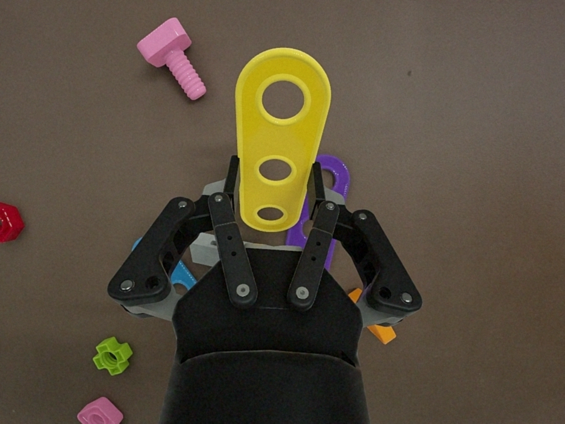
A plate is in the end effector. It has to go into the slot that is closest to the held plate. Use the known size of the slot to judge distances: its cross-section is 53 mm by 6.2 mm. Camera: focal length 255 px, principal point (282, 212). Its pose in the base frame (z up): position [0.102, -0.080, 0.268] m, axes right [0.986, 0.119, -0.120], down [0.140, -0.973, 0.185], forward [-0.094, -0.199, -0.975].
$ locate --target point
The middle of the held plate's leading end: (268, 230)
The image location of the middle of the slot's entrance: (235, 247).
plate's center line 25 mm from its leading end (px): (270, 214)

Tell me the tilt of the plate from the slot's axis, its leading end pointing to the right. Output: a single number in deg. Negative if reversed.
1

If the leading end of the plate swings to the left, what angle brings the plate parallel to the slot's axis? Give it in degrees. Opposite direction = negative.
1

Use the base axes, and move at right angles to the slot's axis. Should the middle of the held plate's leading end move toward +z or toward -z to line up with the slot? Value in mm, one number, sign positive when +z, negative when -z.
4.6
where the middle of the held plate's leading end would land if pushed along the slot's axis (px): (266, 250)

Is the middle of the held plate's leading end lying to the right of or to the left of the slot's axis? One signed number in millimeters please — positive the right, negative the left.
31.7

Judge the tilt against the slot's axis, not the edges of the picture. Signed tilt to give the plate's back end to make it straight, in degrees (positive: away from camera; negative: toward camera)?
+13°
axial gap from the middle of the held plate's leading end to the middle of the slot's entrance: 28.1 mm

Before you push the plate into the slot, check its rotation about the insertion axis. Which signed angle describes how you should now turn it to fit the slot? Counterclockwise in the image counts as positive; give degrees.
-12°

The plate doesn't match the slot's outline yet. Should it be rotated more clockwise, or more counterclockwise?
It should be rotated more clockwise.

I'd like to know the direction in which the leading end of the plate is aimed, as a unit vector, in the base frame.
[-0.09, -0.76, -0.65]
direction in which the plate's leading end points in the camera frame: [-0.10, 0.60, 0.79]

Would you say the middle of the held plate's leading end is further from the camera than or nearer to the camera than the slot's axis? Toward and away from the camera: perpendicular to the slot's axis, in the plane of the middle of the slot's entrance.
nearer

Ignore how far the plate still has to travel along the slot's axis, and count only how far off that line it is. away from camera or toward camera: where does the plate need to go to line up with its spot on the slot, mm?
away from camera, 3.1 mm

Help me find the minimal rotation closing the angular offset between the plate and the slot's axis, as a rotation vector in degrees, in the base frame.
[-13, -1, 3]

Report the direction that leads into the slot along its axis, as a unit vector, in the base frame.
[-0.05, -0.89, -0.46]
